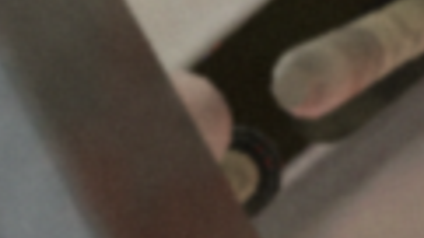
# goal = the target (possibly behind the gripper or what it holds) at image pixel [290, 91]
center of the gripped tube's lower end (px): (177,125)
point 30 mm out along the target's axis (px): (234,122)
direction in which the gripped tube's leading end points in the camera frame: [0.25, -0.10, 0.96]
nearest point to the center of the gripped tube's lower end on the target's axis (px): (268,103)
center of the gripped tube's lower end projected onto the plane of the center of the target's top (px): (205,112)
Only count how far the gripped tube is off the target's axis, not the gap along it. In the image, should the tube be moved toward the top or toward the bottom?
Top
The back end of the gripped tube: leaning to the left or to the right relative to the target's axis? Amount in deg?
Hard to tell from this view: probably between 15 degrees left and 23 degrees right. I'd look again from closer, or from another side.
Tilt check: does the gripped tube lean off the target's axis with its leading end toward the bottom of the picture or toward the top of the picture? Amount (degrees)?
Unclear from this view: somewhere between 13 degrees up and 25 degrees down. A closer look or another angle would help.
